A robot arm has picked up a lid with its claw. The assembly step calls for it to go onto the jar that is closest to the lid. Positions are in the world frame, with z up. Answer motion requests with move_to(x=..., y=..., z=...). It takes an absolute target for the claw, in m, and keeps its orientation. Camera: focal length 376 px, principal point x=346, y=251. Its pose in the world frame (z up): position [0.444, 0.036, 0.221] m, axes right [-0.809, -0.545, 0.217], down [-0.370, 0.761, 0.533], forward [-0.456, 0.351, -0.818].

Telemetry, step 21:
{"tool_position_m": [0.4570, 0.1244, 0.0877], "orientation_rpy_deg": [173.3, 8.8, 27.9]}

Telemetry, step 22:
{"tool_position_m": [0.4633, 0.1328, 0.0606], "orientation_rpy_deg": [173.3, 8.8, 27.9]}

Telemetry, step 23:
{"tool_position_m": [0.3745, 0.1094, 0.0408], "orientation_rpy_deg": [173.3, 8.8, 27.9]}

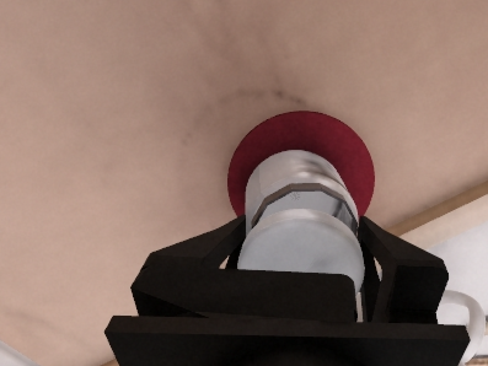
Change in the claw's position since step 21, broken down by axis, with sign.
[-0.0825, -0.0150, -0.0469]
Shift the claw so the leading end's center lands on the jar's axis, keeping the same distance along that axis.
move_to(x=0.3774, y=0.0991, z=0.0408)
